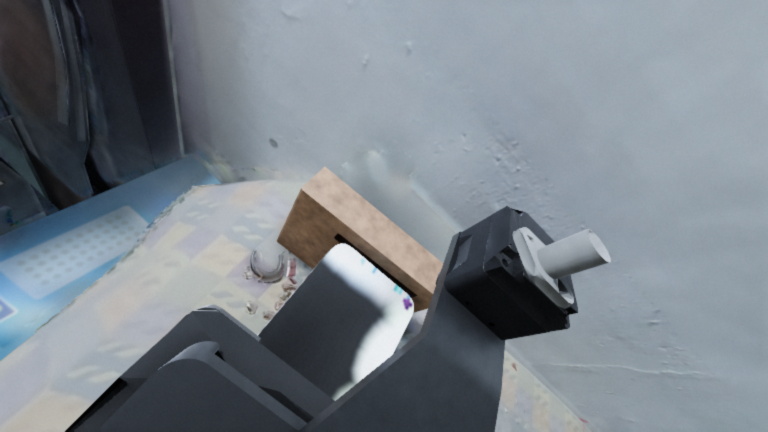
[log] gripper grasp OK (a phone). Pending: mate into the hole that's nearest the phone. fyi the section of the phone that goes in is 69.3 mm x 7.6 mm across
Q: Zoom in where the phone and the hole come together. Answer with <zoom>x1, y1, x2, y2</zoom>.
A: <zoom>260, 160, 510, 410</zoom>
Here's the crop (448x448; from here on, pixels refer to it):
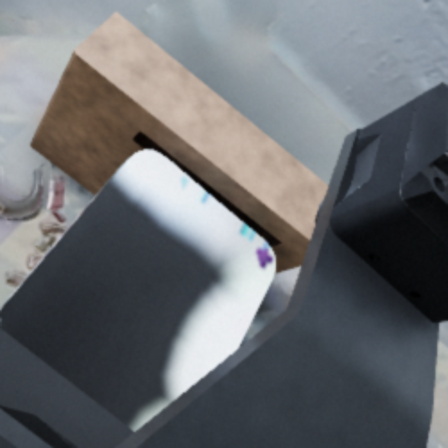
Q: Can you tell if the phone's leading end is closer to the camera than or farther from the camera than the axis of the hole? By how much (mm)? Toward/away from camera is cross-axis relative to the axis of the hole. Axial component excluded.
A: 1.6 mm closer
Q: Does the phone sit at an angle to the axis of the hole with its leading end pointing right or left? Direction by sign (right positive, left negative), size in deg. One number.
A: 3.7
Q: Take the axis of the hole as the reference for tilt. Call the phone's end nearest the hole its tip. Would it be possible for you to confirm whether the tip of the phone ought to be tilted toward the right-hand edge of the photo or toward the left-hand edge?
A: It ought to be tilted toward the left-hand edge.
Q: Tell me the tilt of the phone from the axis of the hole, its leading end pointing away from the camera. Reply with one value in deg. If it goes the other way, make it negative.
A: -6.4
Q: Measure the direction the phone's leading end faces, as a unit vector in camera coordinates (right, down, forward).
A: [0.50, -0.66, 0.55]
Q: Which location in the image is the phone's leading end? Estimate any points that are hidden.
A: (212, 200)
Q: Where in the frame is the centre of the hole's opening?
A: (207, 191)
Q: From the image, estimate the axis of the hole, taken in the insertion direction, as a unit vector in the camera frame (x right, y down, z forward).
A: [0.42, -0.63, 0.65]
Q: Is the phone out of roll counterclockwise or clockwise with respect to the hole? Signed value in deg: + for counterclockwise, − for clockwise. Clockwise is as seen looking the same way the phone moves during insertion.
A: -0.3
